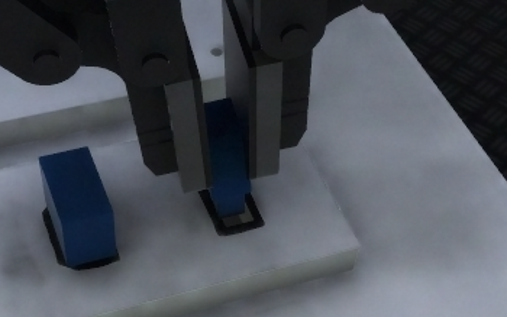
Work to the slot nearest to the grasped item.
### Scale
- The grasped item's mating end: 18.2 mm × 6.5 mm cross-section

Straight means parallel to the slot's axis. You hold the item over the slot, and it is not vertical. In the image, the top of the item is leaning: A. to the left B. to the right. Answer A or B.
A

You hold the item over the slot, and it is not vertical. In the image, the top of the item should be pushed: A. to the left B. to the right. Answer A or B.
B

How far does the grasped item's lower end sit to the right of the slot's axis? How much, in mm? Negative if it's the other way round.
-1

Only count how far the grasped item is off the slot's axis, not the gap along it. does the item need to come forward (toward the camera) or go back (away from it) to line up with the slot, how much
forward, 1 mm

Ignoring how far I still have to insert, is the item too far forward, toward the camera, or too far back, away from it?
It's too far back.

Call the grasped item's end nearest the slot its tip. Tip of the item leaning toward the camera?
No

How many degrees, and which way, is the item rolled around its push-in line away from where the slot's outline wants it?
6° clockwise.
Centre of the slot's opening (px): (226, 194)
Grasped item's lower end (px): (222, 185)
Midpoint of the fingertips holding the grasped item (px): (219, 132)
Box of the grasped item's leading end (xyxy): [200, 153, 245, 219]
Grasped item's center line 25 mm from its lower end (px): (217, 120)
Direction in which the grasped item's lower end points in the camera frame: [0.07, 0.47, 0.88]
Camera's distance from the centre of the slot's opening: 21.6 cm
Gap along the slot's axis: 2 mm
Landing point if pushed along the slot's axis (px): (222, 191)
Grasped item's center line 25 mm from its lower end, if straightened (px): (228, 107)
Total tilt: 10°
